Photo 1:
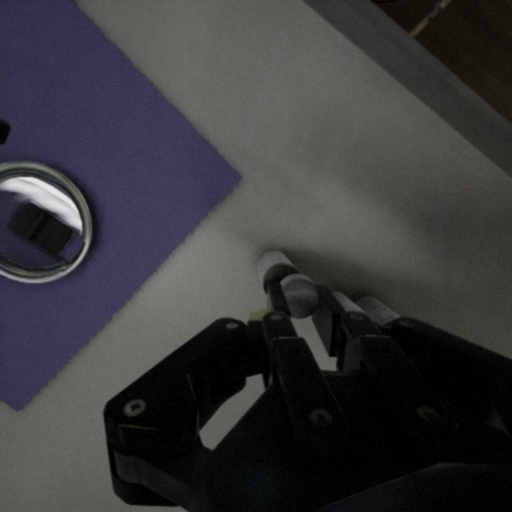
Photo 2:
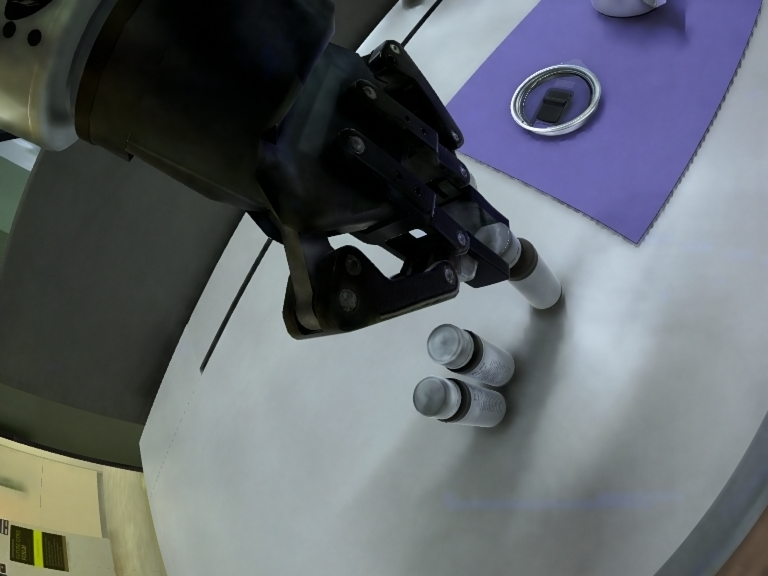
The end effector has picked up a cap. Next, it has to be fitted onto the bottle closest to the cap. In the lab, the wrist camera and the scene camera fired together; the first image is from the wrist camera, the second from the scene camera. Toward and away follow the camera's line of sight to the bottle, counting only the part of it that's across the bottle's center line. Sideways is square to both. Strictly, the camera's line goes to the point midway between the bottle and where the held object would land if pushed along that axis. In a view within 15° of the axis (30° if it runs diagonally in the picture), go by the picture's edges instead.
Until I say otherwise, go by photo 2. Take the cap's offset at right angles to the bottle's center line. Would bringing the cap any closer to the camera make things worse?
Yes
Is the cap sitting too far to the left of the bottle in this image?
Yes
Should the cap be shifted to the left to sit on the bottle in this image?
No
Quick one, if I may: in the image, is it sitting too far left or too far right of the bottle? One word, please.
left
